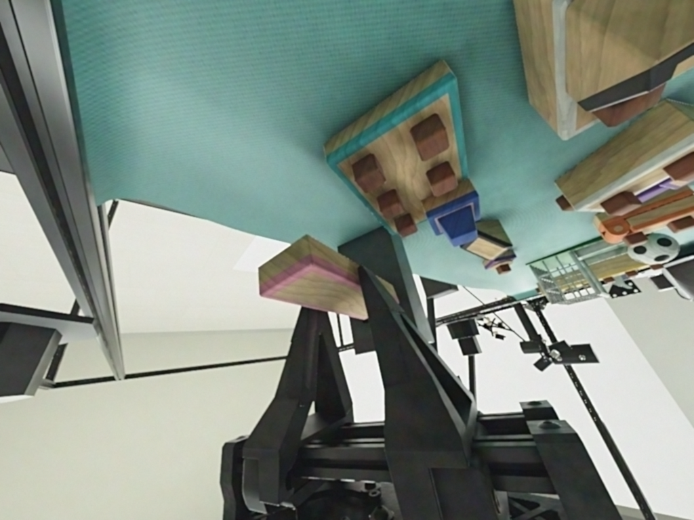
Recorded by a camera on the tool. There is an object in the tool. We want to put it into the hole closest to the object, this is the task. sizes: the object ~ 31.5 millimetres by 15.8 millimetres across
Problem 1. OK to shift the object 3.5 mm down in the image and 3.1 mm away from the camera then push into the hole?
No. Roll the object 7.4° clockwise, as seen from its rear end. Then make that move, and slide it straight in.
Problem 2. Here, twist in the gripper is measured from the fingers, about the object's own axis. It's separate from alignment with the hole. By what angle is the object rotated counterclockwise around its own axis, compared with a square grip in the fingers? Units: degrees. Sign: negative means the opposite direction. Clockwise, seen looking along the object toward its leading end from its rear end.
6.9
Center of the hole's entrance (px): (379, 307)
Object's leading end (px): (377, 302)
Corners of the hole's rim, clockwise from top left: (359, 302), (396, 290), (402, 313), (363, 324)
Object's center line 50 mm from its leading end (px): (341, 288)
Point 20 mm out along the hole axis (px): (368, 304)
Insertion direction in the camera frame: [0.52, 0.29, 0.80]
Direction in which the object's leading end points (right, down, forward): [0.53, 0.31, 0.79]
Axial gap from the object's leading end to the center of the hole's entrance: 11.8 mm
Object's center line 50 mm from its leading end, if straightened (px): (342, 290)
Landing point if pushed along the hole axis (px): (383, 304)
